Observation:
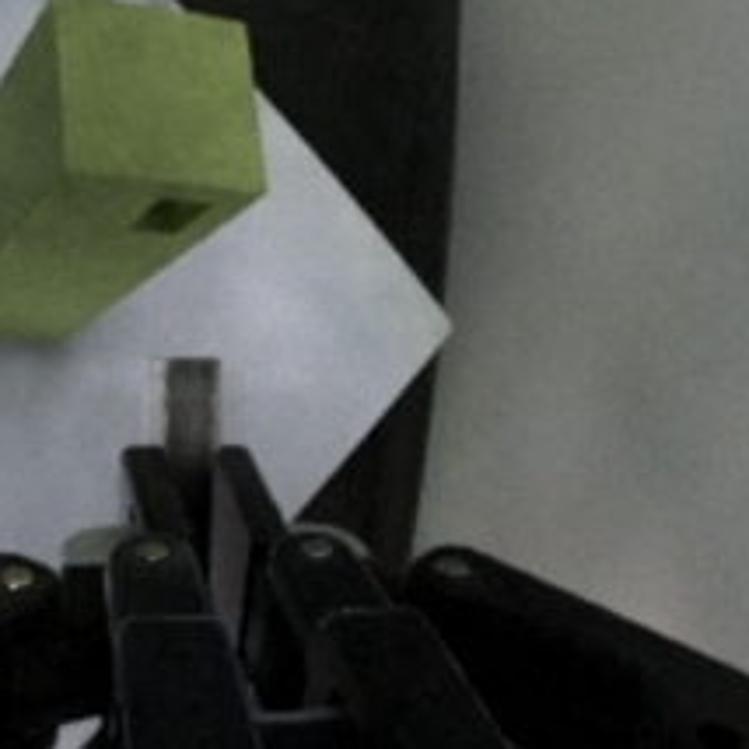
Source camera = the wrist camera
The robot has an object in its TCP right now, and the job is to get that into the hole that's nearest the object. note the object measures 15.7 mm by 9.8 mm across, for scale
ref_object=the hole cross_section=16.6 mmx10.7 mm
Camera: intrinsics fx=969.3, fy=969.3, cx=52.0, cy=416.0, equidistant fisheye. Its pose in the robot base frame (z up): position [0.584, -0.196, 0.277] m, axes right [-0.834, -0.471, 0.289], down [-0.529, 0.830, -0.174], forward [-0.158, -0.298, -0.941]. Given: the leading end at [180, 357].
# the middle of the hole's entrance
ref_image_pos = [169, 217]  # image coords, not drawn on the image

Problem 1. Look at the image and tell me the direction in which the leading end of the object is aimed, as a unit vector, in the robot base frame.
[0.53, -0.83, 0.20]
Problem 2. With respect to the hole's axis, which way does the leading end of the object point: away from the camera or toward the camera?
Toward
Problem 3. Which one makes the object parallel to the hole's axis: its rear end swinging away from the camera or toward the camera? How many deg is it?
Toward, 10°
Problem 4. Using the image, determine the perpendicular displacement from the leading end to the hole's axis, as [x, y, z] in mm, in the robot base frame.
[0.0, 0.0, 0.1]
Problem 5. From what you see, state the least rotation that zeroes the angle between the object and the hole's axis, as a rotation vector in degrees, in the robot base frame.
[10, 6, 0]
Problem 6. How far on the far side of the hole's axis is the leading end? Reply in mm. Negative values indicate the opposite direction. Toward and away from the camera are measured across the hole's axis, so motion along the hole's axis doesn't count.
0.1
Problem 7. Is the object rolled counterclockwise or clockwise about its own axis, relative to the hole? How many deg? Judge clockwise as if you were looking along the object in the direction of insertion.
Counterclockwise, 9°
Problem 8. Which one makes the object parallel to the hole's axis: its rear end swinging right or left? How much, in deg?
Right, 5°
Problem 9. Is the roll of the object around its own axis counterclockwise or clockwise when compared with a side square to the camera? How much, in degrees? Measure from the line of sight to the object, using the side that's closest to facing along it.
Clockwise, 17°
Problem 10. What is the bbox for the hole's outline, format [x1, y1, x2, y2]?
[124, 197, 215, 234]
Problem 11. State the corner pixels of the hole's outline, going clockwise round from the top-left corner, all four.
[124, 230], [161, 197], [215, 203], [175, 234]
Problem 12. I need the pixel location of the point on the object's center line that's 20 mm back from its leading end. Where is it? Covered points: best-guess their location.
[180, 470]
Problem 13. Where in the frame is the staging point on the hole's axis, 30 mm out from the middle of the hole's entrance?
[182, 376]
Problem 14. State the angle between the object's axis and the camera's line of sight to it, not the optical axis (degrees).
88°
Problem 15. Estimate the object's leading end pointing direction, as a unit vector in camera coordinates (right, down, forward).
[0.01, -1.00, -0.02]
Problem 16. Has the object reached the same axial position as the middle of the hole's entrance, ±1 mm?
No
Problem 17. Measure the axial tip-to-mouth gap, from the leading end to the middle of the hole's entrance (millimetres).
26.5 mm
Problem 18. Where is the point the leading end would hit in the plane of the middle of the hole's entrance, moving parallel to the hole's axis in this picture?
[169, 217]
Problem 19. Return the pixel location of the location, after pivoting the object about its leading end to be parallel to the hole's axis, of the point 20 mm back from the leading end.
[189, 469]
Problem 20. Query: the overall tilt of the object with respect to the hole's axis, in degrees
11°
